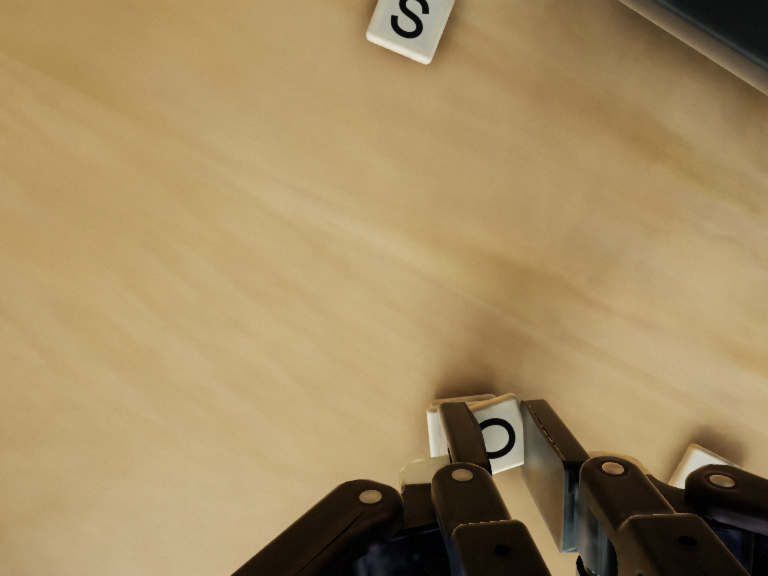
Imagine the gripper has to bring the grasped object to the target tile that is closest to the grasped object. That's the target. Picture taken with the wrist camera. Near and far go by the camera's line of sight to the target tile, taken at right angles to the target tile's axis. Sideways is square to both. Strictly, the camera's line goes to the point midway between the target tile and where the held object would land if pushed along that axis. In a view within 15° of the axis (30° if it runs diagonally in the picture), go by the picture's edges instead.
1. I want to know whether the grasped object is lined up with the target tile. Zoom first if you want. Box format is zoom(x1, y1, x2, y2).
zoom(390, 270, 600, 480)
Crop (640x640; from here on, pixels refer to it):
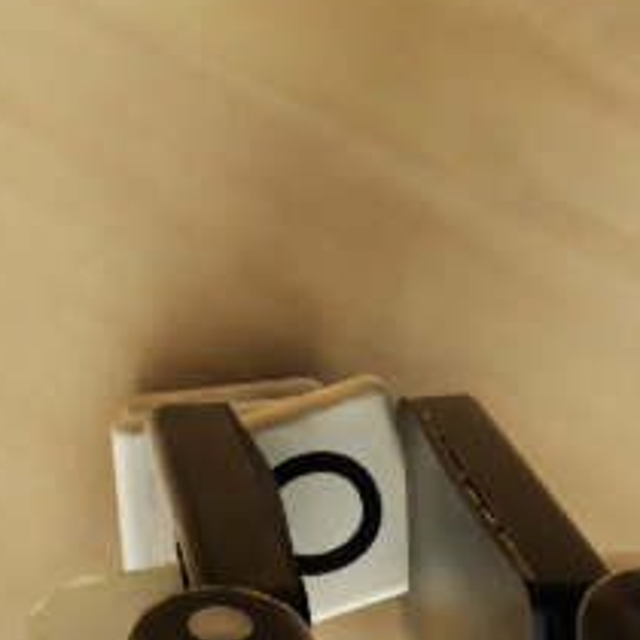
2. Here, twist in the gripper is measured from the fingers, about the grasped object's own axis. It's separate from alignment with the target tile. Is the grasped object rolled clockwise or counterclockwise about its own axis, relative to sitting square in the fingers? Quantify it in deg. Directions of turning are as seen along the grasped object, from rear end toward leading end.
Counterclockwise, 16.3°
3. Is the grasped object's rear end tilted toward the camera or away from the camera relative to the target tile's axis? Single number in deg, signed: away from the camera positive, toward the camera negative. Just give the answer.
-1.5
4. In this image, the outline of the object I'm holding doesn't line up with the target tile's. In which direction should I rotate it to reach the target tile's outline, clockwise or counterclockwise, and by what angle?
Clockwise, 12.7°.
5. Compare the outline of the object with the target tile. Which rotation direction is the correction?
Clockwise
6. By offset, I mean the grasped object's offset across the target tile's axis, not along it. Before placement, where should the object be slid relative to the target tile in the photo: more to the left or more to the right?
It should be slid more to the left.
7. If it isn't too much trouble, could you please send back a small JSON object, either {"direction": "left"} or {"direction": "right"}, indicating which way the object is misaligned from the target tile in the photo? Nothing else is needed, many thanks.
{"direction": "right"}
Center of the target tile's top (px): [227, 517]
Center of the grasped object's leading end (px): [306, 499]
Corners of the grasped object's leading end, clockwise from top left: [173, 434], [375, 367], [438, 564], [238, 631]
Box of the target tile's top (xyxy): [113, 403, 340, 630]
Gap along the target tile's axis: 1.9 mm
